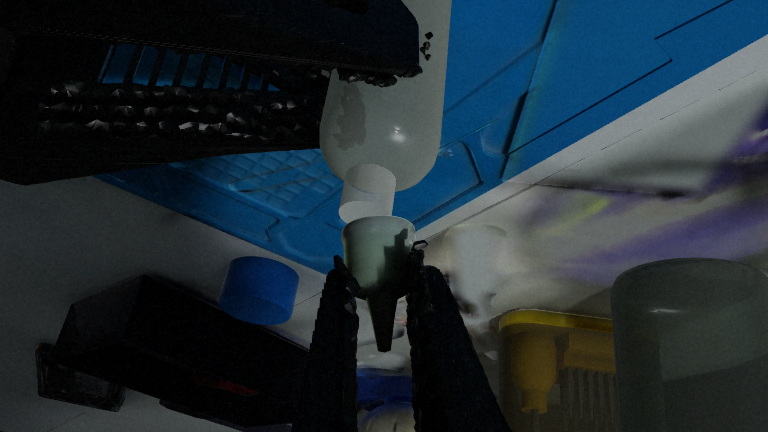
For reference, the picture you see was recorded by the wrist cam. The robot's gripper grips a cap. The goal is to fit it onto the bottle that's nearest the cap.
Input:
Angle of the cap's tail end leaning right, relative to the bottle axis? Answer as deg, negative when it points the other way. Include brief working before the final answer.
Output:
Leading end at (378, 231)
20 mm back along its center line: (383, 329)
If it were straight, that would be at (365, 325)
The difference has a component of 19.5 px right
At about 5.46 px/mm, that's 19.5 / 5.46 = 3.6 mm
Its tail end leans asin(3.6 / 20) = 10° that way, so its leading end points left
Answer: 10
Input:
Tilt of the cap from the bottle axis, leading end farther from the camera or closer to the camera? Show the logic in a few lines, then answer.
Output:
If it were straight, the cap would be seen about 59° from end-on
It's seen about 64° from end-on
Its tail end leans 64 - 59 = 5° farther from the camera, so its leading end points closer to the camera
Answer: Closer
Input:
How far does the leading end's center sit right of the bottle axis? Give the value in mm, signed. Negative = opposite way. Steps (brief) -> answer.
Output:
Leading end at (378, 231), bottle at (364, 215)
Gap along the axis ≈ 3.9 mm
Pushed straight on, it lands at (380, 215)
Its miss has a component of 15.6 px right
Scale that way ≈ 4.93 px/mm
Offset = 15.6 / 4.93 = 3.2 mm
Answer: 3.2
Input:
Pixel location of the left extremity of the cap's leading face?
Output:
(340, 232)
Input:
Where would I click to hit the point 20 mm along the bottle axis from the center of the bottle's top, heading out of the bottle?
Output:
(350, 305)
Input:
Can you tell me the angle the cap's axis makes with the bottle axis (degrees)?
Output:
11°
